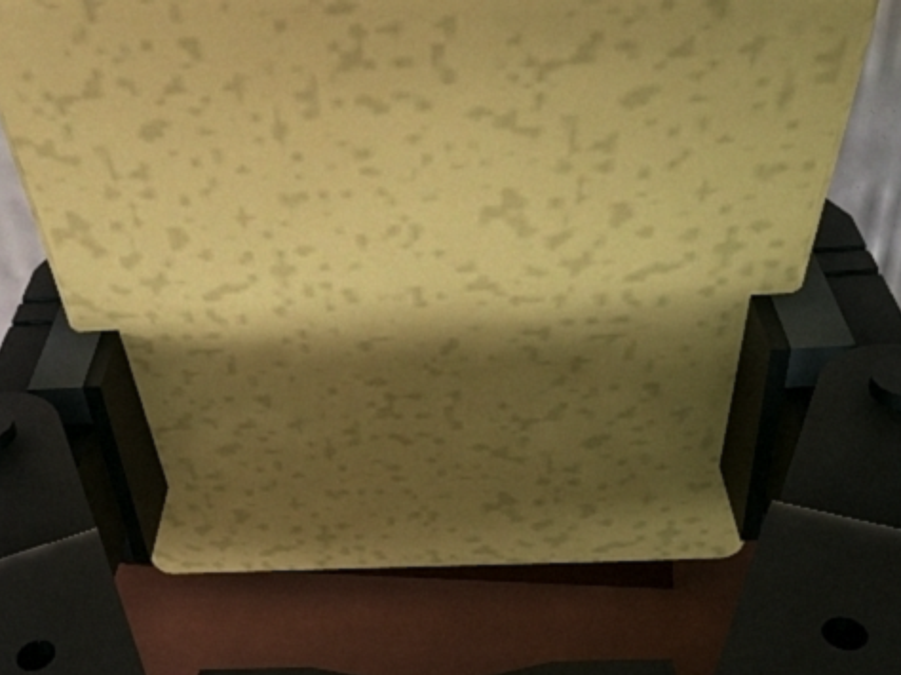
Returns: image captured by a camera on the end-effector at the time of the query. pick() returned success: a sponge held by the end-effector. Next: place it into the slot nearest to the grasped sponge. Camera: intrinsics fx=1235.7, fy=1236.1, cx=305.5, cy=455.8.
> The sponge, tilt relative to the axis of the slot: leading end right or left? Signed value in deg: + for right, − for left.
0
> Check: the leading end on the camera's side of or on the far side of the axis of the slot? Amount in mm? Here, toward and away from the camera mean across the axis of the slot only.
camera's side, 3.1 mm
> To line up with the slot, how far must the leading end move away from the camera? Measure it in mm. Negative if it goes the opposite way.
3.1
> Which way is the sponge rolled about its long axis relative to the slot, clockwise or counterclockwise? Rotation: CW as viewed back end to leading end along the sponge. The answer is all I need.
counterclockwise
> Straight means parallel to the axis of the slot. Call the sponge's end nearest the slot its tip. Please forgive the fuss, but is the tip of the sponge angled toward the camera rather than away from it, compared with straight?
No
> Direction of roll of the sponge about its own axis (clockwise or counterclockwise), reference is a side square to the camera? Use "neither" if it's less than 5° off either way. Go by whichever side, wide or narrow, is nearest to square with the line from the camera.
neither
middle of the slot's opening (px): [405, 486]
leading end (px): [436, 471]
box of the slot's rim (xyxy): [115, 406, 691, 590]
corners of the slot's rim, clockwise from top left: [181, 406], [679, 413], [691, 590], [115, 564]
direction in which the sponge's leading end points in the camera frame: [0.12, 0.67, 0.73]
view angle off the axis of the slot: 48°
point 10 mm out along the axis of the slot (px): [398, 424]
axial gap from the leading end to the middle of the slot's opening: 4.8 mm
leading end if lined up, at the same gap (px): [402, 457]
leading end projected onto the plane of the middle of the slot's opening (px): [438, 500]
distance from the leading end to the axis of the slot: 5.0 mm
